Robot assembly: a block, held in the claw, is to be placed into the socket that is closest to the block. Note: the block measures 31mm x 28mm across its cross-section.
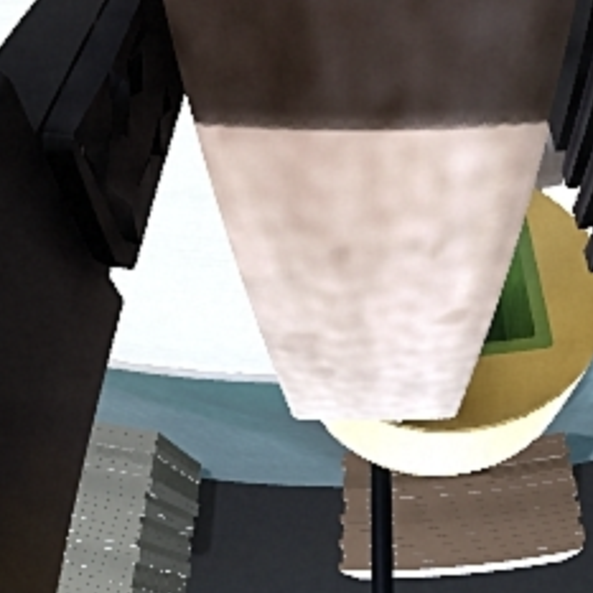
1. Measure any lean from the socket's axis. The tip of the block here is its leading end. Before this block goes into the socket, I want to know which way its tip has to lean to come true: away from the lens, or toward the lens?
Toward the lens
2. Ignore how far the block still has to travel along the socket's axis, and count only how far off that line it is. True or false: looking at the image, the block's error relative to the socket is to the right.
False
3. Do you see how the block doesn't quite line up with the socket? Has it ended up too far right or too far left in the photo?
It's ended up too far left.
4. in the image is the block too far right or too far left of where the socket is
too far left
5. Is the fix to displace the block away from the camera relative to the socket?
Yes
